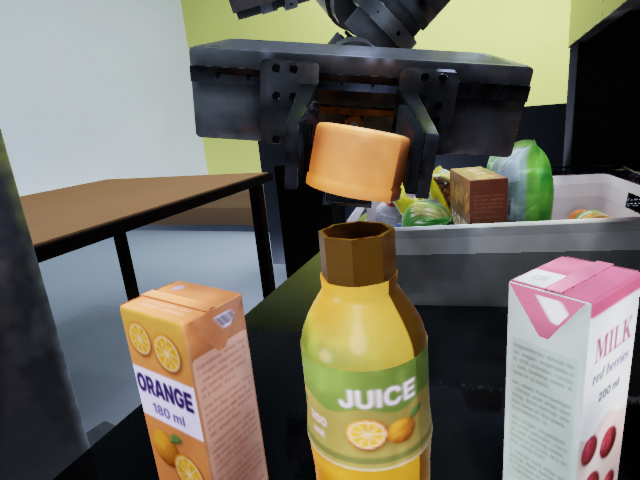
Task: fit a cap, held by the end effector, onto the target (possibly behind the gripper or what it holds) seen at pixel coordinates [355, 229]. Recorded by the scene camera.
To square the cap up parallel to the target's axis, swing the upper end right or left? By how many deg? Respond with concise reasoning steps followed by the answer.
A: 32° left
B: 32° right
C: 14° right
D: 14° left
Lower end at (352, 188)
10 mm back along its center line: (358, 158)
If it were straight, that would be at (350, 157)
The difference has a component of 7.9 px right
At about 3.14 px/mm, that's 7.9 / 3.14 = 2.5 mm
Its upper end leans asin(2.5 / 10) = 14° that way, so its lower end points left
=> D

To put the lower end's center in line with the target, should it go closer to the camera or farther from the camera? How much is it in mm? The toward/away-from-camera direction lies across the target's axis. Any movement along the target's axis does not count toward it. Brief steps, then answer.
Lower end at (352, 188), target at (355, 229)
Gap along the axis ≈ 13.8 mm
Pushed straight on, it lands at (355, 229)
Its miss has a component of 0.1 px closer to the camera
Scale that way ≈ 0.76 px/mm
Offset = 0.1 / 0.76 = 0.1 mm
=> Farther, 0.1 mm

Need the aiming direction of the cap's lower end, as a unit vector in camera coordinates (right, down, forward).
[-0.16, 0.94, 0.30]

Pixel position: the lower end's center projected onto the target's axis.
(352, 188)
